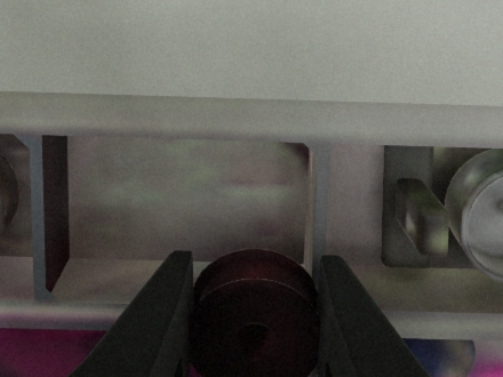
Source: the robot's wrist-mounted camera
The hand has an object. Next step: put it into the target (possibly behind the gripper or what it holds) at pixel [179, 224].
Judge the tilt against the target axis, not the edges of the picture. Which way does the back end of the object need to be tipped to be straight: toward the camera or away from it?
The back end needs to be tipped toward the camera.

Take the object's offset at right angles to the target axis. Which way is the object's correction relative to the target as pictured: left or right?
Left

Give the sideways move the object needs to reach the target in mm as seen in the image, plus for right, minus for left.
-13 mm

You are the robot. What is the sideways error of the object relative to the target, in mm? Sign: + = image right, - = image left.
+13 mm

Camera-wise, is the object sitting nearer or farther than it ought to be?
farther
